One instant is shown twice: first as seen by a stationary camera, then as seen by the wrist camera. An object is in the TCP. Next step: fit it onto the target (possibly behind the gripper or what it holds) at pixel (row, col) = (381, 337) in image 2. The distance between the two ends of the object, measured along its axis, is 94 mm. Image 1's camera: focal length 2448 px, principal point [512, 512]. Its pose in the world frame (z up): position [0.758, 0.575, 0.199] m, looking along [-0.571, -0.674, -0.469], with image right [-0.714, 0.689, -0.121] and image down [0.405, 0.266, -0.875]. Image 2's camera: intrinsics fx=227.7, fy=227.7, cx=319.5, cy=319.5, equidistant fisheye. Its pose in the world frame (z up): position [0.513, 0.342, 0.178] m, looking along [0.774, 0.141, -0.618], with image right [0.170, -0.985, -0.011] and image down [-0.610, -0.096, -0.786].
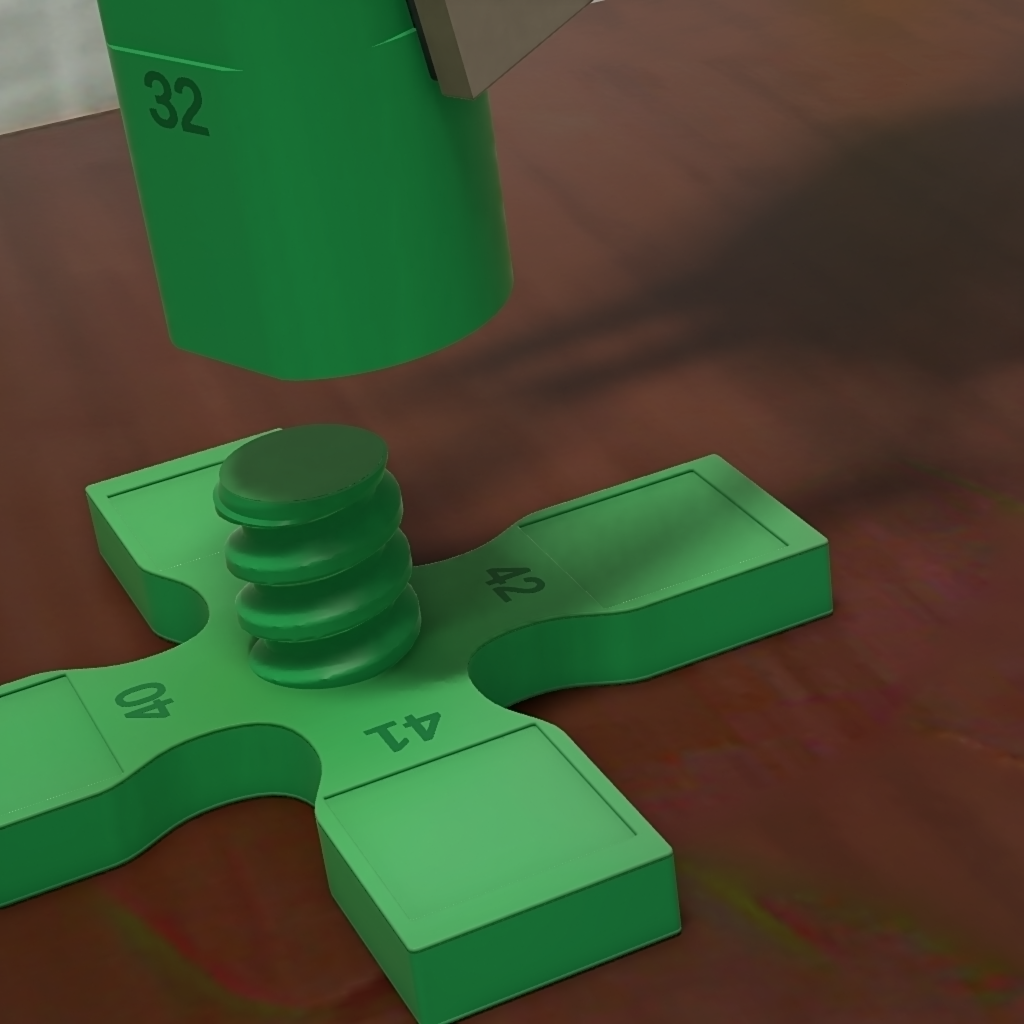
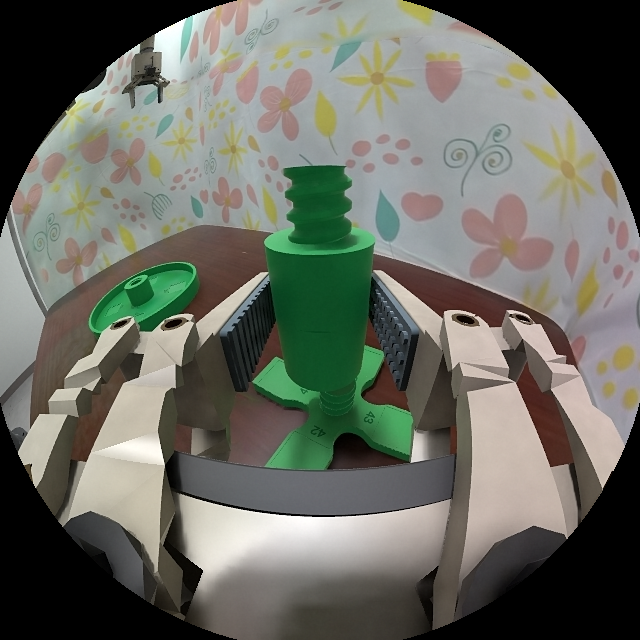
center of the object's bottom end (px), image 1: [340, 299]
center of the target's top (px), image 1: [302, 462]
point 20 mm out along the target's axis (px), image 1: [275, 318]
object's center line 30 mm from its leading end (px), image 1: [299, 62]
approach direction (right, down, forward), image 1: [0.12, 0.87, 0.47]
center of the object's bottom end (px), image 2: [323, 360]
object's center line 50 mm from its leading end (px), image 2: [320, 275]
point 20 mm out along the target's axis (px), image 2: [339, 360]
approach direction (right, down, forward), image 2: [0.01, 0.79, 0.62]
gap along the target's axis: 22.9 mm
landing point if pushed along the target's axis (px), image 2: [323, 384]
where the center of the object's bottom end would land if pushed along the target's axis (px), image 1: [369, 467]

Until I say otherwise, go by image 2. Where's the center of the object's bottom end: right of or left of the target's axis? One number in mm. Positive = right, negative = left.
-8.8

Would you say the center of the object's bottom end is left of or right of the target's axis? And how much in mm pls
left, 8.8 mm

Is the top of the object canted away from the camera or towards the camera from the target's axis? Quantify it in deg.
away, 1°

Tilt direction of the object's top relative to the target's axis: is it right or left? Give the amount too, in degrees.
left, 1°

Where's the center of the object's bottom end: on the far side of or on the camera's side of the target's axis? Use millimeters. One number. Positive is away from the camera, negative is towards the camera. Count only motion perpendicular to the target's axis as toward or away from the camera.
-3.0

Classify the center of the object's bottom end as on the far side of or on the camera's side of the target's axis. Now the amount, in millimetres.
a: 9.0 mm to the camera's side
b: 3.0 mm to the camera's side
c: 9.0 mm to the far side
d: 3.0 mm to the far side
b
